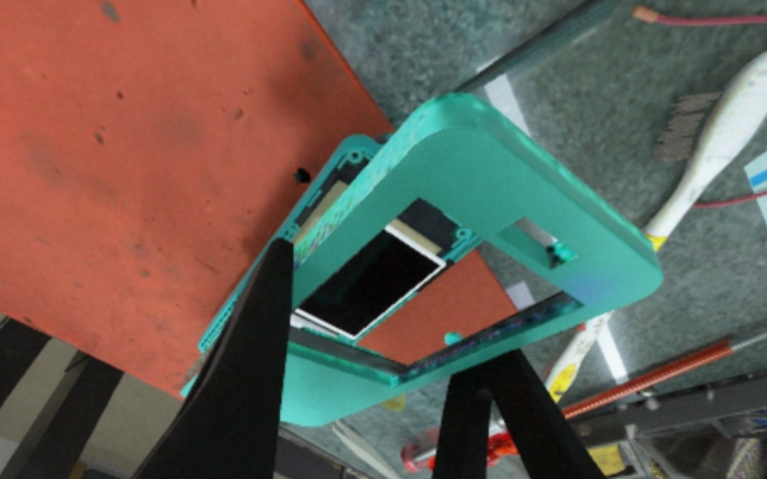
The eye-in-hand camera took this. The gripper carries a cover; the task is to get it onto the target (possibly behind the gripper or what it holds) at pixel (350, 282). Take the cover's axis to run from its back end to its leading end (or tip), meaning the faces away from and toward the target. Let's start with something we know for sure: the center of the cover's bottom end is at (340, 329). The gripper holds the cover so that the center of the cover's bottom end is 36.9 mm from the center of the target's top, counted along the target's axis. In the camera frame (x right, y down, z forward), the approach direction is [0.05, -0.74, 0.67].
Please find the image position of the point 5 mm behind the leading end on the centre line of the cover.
(338, 347)
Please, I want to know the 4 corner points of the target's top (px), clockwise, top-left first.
(346, 199), (447, 265), (353, 341), (264, 298)
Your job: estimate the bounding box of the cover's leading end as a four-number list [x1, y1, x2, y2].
[183, 90, 630, 405]
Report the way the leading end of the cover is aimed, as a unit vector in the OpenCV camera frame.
[0.06, -0.85, 0.52]
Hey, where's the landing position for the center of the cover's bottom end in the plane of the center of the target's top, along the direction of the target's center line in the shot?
(351, 239)
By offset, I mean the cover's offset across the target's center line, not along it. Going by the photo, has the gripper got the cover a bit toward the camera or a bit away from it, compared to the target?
A bit toward the camera, 19 mm.
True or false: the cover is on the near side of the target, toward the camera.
True
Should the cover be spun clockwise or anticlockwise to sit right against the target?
clockwise
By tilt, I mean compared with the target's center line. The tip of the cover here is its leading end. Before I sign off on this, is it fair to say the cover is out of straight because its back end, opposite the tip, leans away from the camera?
Yes
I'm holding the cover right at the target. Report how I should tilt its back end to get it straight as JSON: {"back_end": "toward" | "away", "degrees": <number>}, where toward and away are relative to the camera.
{"back_end": "toward", "degrees": 11}
